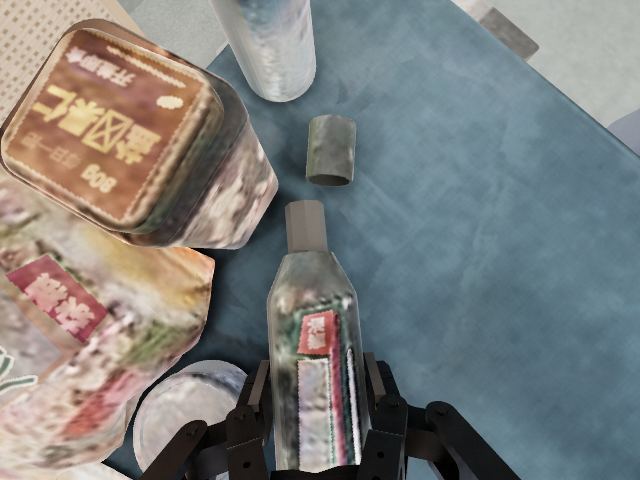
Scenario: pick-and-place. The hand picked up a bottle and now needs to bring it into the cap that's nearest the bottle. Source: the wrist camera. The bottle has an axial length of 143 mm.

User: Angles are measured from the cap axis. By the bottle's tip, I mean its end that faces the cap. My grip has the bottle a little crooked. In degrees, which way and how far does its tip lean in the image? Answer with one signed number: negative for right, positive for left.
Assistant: 9°

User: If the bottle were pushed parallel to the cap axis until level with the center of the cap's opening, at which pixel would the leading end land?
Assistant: [305, 180]

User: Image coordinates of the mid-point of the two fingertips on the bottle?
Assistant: [318, 375]

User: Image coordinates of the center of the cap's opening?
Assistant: [329, 180]

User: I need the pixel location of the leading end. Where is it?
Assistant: [304, 205]

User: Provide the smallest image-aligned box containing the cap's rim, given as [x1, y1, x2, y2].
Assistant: [308, 174, 349, 186]

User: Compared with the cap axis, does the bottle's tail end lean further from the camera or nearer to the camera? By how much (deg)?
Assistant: Nearer, 5 deg

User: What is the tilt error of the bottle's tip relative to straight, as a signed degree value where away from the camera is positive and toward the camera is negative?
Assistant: +5°

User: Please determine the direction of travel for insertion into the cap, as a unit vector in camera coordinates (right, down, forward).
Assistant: [0.07, -0.99, 0.08]

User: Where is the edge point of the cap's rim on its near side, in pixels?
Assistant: [330, 175]

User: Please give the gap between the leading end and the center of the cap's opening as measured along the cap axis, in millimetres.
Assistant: 14.7 mm

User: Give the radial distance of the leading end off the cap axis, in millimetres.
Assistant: 13.8 mm
